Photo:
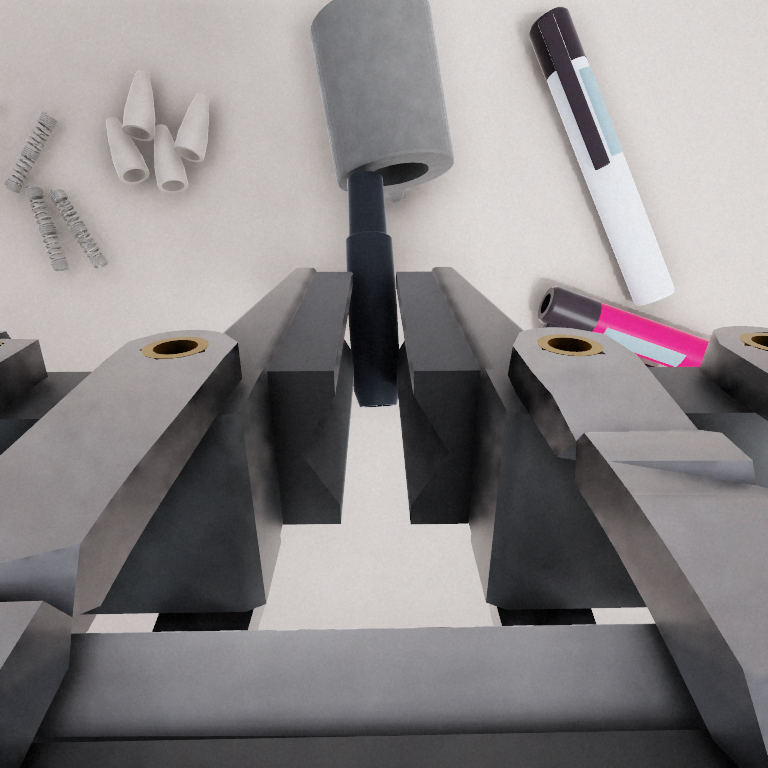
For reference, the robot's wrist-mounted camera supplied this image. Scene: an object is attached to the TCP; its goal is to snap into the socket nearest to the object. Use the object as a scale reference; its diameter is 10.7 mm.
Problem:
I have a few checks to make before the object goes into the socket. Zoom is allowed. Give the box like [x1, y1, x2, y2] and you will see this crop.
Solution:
[240, 70, 520, 350]
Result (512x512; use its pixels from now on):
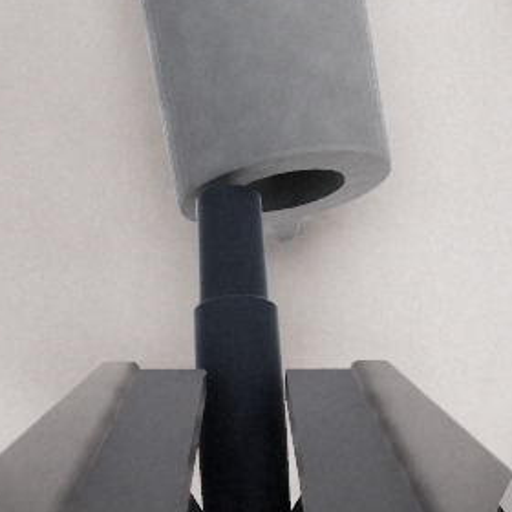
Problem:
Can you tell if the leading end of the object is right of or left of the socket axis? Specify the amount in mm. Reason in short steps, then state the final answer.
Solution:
Leading end at [228, 201], socket at [285, 192]
Gap along the axis ≈ 2.2 mm
Pushed straight in, it lands at [225, 182]
Its miss has a component of 56.9 px left
Scale that way ≈ 7.95 px/mm
Offset = 56.9 / 7.95 = 7.2 mm
So: 7.2 mm left
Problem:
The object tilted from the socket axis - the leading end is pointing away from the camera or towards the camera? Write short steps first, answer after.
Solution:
If it were straight, the object would be seen about 74° from end-on
It's seen about 63° from end-on
Its tail end leans 74 - 63 = 11° towards the camera, so its leading end points away from the camera
So: Away
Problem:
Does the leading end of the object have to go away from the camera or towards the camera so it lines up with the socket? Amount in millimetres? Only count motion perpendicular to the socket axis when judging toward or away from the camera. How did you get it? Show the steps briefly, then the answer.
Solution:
Leading end at [228, 201], socket at [285, 192]
Gap along the axis ≈ 2.2 mm
Pushed straight in, it lands at [225, 182]
Its miss has a component of 21.0 px towards the camera
Scale that way ≈ 2.41 px/mm
Offset = 21.0 / 2.41 = 8.7 mm
So: 8.7 mm away
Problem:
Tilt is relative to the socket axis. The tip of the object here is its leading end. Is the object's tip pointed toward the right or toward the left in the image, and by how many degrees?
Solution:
Toward the right, 6°
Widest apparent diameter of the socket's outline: 123 px
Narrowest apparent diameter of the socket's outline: 36 px
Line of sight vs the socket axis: 74°
